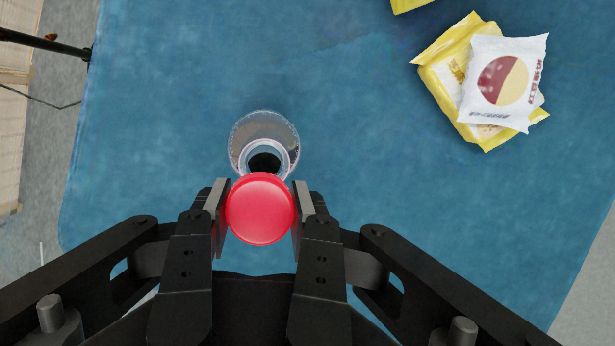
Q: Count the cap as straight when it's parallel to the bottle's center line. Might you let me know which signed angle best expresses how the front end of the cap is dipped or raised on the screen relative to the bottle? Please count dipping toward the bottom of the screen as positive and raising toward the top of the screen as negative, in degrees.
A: +5.8°

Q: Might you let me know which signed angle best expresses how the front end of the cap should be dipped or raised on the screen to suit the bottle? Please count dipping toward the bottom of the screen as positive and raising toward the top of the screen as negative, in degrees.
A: -5.8°

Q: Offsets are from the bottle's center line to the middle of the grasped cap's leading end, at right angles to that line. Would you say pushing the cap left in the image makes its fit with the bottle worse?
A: Yes

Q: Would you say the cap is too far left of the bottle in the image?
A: Yes

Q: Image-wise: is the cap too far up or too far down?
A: Too far down

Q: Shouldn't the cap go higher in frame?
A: Yes

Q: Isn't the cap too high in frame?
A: No
